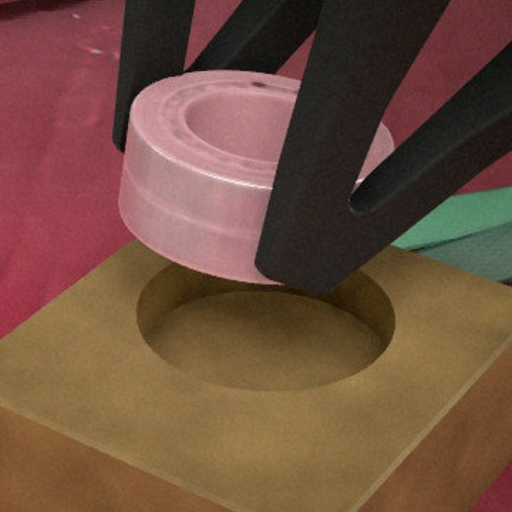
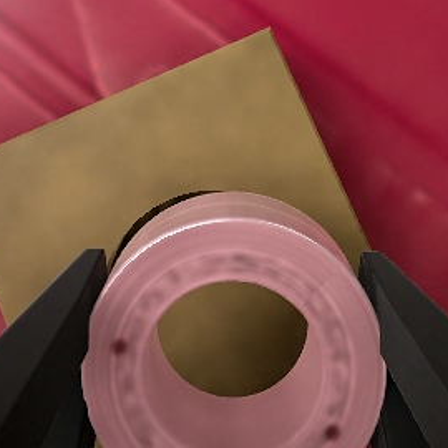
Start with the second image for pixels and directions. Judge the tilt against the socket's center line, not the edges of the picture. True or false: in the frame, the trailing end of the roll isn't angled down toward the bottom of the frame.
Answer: False
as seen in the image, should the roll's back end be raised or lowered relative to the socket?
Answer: it should be raised.
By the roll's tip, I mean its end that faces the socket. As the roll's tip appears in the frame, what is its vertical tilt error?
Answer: Tip tilted up
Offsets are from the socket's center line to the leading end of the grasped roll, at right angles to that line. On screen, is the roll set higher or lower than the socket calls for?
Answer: higher
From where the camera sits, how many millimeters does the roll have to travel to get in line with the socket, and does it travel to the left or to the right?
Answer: 3.1 mm, to the left
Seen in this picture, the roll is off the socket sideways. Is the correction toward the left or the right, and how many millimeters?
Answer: Toward the left, 3.1 mm
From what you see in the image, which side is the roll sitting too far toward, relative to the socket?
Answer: The right
